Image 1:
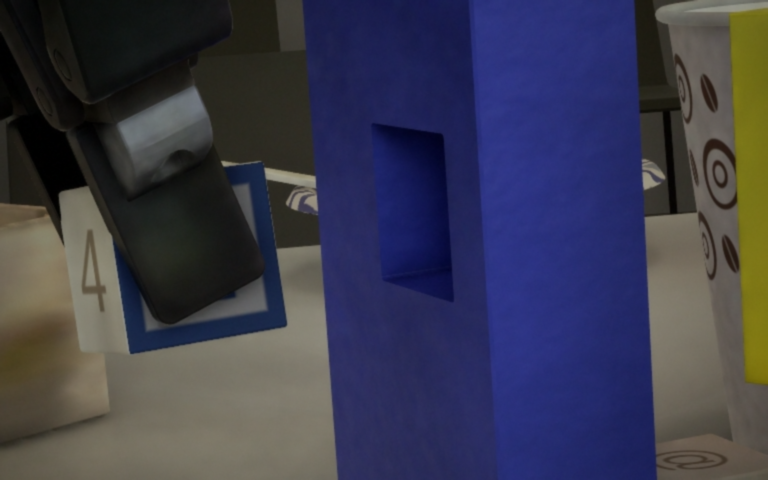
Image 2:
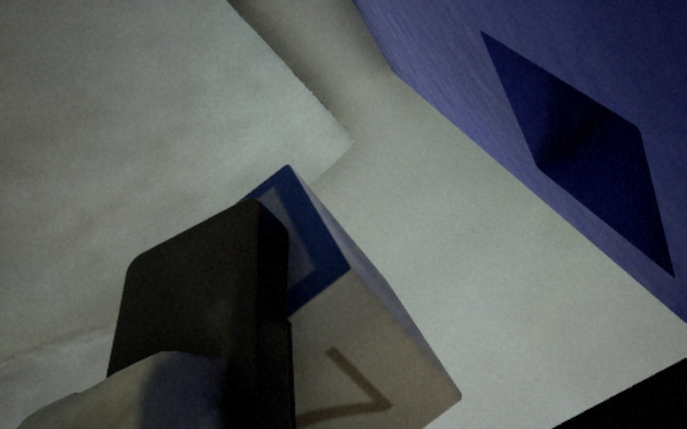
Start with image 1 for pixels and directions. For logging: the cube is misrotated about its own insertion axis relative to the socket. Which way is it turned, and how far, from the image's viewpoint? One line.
counterclockwise 9 degrees
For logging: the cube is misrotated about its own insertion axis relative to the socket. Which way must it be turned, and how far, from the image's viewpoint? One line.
clockwise 9 degrees
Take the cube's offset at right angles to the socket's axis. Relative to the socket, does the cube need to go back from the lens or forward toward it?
Forward toward the lens, 2.5 mm.
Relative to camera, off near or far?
Far
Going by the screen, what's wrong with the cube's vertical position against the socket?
It's low
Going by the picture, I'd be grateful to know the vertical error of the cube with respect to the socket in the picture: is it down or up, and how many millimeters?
Down, 2.5 mm
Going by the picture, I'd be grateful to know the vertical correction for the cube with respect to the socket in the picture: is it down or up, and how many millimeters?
Up, 2.5 mm
